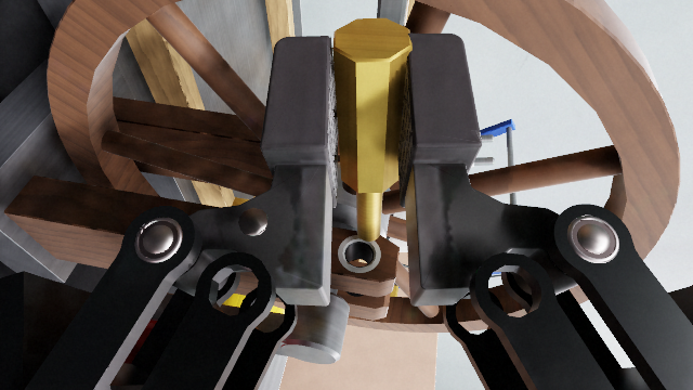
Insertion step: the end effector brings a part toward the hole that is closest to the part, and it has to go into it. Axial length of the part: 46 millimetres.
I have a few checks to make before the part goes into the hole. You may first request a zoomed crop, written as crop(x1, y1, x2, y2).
crop(270, 110, 470, 310)
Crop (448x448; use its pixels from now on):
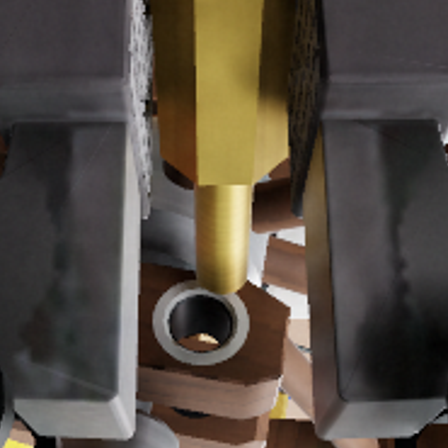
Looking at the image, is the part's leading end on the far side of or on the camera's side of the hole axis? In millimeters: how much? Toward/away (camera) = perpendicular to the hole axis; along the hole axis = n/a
far side, 4.7 mm
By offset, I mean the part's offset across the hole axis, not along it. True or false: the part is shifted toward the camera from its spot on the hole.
False
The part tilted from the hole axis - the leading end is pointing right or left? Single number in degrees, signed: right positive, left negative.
1.3
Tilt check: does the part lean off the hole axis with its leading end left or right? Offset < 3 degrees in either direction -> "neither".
neither
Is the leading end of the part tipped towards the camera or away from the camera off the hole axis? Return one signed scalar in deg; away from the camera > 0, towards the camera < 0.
-1.2
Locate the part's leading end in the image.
[221, 277]
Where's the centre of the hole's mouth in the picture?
[200, 321]
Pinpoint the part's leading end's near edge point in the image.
[220, 299]
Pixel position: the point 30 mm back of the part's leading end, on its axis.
[225, 44]
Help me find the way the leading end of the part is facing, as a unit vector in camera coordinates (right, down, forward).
[0.03, 0.62, 0.78]
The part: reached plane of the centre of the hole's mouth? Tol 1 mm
yes
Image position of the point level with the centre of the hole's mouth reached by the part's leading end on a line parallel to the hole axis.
[221, 279]
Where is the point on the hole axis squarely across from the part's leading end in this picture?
[200, 319]
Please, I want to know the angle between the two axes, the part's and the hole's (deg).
1.7 degrees
